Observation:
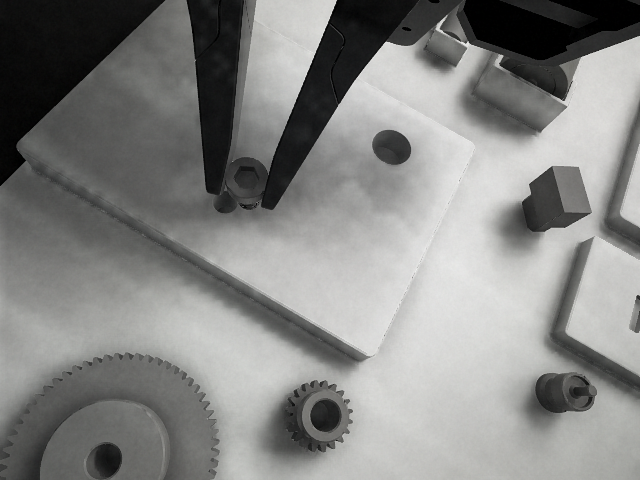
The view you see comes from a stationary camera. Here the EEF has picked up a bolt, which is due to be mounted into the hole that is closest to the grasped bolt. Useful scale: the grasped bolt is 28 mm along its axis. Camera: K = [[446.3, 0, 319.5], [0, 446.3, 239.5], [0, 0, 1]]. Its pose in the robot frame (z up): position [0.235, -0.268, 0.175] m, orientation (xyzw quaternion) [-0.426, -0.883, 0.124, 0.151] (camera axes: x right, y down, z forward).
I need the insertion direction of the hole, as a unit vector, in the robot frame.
[0.00, 0.00, -1.00]
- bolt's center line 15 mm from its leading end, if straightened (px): (249, 179)
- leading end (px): (249, 199)
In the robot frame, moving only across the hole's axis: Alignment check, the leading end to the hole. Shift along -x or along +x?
+x
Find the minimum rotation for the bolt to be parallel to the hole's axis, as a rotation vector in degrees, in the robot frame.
[6, -11, 0]
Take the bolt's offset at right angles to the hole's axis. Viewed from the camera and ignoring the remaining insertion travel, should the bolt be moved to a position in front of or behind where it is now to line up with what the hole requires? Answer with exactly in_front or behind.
behind
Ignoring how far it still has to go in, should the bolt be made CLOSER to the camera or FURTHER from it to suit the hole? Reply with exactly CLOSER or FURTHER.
FURTHER
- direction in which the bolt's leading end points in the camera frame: [-0.13, 0.13, 0.98]
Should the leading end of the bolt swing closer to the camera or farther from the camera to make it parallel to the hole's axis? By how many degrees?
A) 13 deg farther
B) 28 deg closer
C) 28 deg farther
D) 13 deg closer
D
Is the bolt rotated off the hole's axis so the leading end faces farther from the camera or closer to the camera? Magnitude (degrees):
13 deg farther
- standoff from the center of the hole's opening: 9.4 mm
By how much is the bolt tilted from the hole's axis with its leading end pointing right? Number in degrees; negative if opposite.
3
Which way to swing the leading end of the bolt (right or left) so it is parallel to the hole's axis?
left
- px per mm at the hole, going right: 2.7
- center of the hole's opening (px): (225, 202)
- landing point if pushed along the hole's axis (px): (248, 209)
